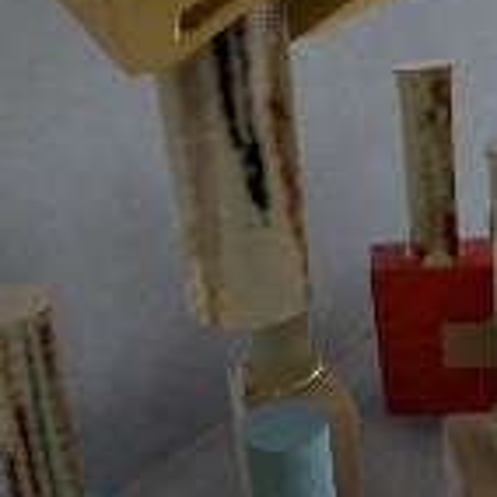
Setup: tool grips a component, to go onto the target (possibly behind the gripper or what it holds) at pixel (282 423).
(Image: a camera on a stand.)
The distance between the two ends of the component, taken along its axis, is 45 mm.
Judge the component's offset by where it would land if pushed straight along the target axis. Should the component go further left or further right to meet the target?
right
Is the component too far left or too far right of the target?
left
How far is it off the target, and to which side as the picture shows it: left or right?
1.7 mm to the left
